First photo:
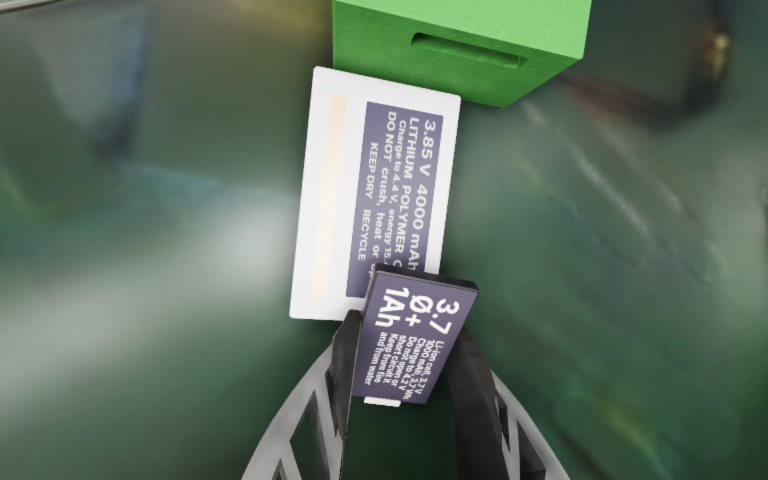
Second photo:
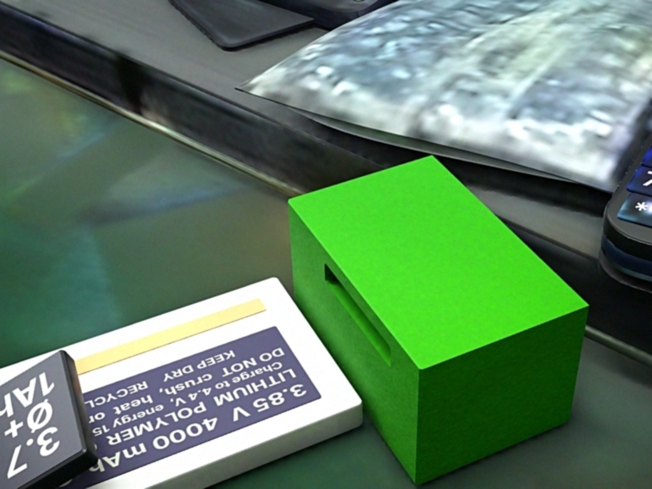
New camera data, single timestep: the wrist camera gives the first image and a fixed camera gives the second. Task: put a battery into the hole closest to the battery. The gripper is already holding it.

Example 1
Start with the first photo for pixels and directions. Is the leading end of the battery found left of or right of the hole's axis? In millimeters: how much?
3 mm left
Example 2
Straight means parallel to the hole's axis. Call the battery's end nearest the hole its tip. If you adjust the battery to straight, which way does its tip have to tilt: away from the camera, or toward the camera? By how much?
Away from the camera, 18.9 degrees
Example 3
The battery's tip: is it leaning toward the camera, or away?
toward
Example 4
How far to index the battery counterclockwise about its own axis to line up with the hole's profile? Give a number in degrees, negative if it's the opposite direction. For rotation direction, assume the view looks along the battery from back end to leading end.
-1.4
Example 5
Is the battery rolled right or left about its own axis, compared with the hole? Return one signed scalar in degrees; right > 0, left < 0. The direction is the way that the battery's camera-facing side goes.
-1.4
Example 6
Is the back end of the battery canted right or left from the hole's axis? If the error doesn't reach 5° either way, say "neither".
Left
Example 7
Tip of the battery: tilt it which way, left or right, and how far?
12.3° to the left
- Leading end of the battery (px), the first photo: [428, 275]
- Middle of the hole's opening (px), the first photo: [469, 51]
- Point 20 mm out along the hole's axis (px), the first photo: [460, 123]
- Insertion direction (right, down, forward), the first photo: [0.12, -0.99, -0.06]
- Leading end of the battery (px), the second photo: [80, 401]
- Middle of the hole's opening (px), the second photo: [356, 312]
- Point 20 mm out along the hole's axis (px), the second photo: [276, 340]
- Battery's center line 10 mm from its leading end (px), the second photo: [40, 425]
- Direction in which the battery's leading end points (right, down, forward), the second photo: [0.86, -0.51, 0.00]
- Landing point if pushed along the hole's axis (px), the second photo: [349, 307]
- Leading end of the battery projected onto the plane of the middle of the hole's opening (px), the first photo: [457, 50]
